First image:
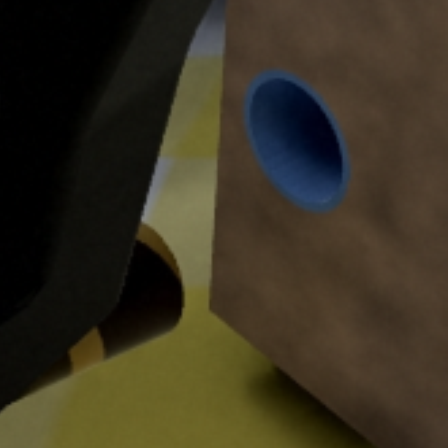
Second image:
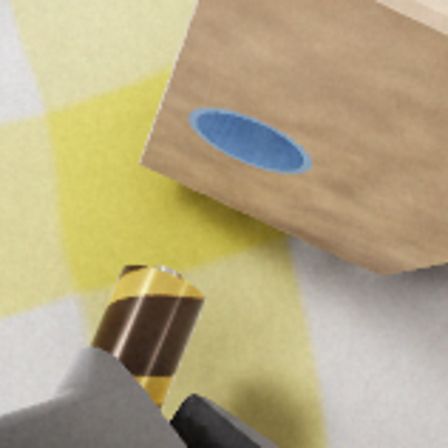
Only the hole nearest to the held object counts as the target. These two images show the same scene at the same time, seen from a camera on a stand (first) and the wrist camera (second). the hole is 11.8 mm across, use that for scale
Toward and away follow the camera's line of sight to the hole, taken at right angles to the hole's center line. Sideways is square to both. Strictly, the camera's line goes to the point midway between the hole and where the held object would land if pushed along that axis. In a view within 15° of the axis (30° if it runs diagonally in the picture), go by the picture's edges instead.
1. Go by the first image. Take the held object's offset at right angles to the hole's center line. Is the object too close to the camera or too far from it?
Too far

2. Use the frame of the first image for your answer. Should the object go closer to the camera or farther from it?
Closer

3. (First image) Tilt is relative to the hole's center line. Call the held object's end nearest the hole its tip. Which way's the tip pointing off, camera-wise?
Away from the camera.

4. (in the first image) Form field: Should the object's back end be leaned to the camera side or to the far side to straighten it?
The back end should be leaned 8° to the far side.

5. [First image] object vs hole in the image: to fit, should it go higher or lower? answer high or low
high

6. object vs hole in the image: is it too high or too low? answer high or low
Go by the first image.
low

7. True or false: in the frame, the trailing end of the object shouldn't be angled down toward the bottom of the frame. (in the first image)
False
